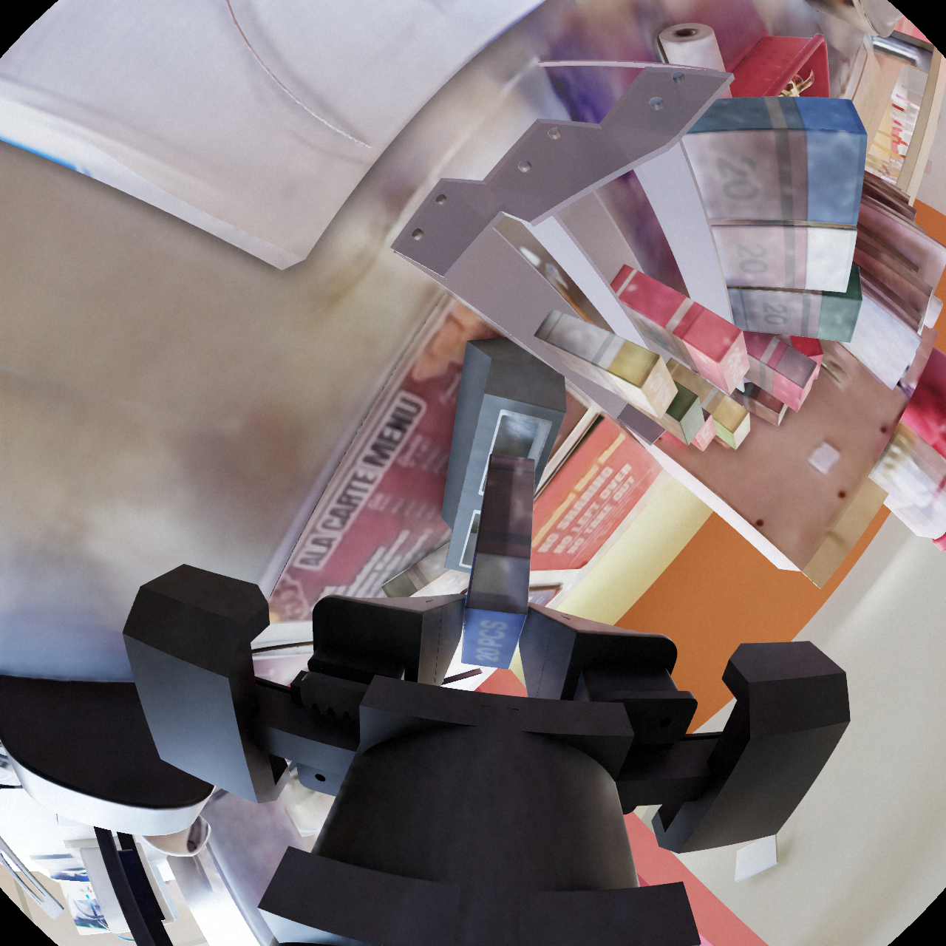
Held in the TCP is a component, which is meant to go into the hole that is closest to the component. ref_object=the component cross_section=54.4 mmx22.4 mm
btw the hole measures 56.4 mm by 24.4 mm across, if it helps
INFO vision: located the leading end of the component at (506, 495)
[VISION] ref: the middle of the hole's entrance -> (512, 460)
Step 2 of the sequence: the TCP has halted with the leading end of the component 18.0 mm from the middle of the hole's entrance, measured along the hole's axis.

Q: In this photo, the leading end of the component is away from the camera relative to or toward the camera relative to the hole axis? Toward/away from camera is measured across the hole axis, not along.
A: Away
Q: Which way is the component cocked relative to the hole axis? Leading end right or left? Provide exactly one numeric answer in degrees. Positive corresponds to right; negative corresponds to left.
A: -0.8
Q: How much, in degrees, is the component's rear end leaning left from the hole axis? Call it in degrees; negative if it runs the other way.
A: -0.8
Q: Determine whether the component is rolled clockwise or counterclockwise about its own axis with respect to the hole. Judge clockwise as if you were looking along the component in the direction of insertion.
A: Counterclockwise
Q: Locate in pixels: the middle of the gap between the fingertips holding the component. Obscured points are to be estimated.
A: (495, 607)
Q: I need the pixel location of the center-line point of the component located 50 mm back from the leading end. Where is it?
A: (498, 573)
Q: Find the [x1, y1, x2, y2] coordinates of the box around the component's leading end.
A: [482, 453, 535, 530]
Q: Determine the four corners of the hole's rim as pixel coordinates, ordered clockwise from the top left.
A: (502, 414), (548, 425), (521, 500), (481, 491)
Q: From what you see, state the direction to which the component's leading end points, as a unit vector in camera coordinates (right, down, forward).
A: [0.13, -0.67, 0.73]
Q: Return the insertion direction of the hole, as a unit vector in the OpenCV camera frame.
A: [0.14, -0.66, 0.73]
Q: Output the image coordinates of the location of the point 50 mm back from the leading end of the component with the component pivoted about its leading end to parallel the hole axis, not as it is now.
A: (496, 572)
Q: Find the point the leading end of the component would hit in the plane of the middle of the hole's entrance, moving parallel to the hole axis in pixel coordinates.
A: (509, 472)
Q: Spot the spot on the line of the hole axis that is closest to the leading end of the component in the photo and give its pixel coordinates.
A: (510, 483)
